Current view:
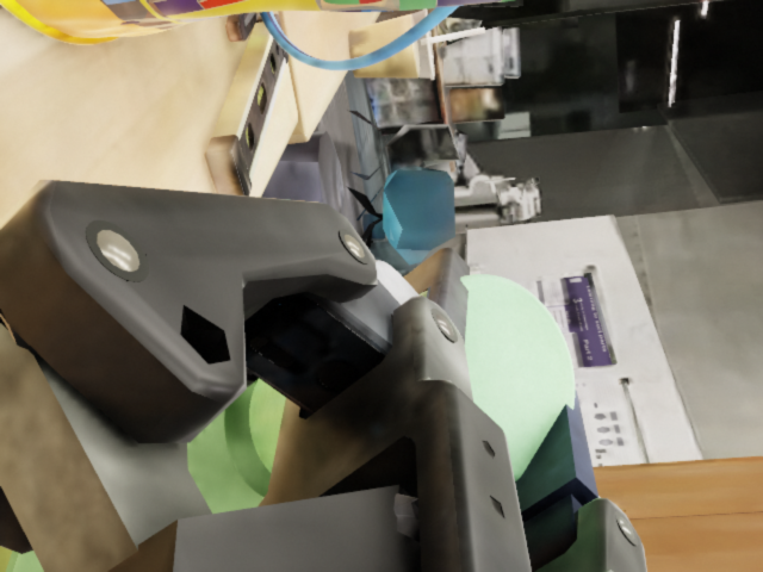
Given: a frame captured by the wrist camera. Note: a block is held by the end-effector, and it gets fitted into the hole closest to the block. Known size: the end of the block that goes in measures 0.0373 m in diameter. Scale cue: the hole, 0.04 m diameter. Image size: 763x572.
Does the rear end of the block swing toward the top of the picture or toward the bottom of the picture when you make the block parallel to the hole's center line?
Down

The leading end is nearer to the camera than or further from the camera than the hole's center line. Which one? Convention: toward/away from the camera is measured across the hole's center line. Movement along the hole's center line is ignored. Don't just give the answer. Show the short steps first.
Leading end at (318, 417), hole at (293, 422)
Gap along the axis ≈ 8.2 mm
Pushed straight in, it lands at (298, 419)
Its miss has a component of 5.3 px further from the camera
Scale that way ≈ 3.24 px/mm
Offset = 5.3 / 3.24 = 1.6 mm
Answer: Further

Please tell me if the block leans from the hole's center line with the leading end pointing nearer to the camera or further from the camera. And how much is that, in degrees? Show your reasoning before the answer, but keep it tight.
If it were straight, the block would be seen about 37° from end-on
It's seen about 27° from end-on
Its rear end leans 37 - 27 = 10° nearer to the camera, so its leading end points further from the camera
Answer: Further, 10°

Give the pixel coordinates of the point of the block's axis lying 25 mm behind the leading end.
(368, 406)

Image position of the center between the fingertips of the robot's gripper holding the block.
(470, 349)

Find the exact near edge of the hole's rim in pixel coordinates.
(224, 428)

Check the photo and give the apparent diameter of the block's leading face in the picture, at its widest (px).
153 px

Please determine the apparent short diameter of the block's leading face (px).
135 px

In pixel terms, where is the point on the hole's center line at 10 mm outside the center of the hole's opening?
(317, 419)

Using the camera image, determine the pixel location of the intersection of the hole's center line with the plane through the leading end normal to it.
(313, 420)

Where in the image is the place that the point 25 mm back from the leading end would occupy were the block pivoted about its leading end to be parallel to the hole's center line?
(386, 411)
